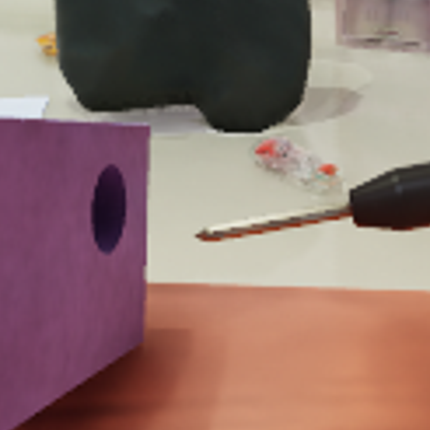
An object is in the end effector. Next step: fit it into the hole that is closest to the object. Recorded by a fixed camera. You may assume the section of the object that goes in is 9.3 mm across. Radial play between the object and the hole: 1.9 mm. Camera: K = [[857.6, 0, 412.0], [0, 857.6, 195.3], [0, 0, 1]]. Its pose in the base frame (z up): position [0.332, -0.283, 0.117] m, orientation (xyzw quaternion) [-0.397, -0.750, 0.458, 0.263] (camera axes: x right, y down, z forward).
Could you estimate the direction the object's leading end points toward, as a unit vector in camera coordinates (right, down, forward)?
[-0.98, 0.18, -0.10]

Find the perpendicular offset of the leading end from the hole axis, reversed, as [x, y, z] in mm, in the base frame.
[-6.0, -3.5, 0.1]

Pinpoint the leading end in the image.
(192, 237)

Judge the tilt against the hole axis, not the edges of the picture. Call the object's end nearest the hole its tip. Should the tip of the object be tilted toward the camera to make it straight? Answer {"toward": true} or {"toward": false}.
{"toward": false}

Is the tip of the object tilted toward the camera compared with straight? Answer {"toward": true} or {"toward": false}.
{"toward": true}

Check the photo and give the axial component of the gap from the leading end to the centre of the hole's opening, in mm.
14.1

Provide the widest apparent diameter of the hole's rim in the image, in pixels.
90

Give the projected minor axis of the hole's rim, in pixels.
34

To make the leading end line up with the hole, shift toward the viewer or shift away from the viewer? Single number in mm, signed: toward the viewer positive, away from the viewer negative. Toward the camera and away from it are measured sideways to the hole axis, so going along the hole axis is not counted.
-6.0

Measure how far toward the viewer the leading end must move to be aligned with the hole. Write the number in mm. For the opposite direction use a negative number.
-6.0

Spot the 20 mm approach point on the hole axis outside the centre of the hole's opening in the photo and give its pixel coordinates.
(245, 216)

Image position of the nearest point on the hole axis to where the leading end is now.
(205, 214)

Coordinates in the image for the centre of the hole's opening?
(109, 209)

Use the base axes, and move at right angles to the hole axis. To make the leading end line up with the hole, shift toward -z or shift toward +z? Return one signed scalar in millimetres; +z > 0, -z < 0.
0.1

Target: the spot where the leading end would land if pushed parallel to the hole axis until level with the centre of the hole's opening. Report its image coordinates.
(91, 232)

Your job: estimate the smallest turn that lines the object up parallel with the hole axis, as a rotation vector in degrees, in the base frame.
[-7, -4, -13]

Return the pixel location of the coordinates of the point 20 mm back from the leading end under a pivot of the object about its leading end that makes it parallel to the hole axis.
(335, 245)

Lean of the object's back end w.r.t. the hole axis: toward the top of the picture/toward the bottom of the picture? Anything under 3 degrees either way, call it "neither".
up

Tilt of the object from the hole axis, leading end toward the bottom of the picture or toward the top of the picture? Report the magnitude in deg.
13 degrees down

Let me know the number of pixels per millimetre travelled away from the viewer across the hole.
2.6
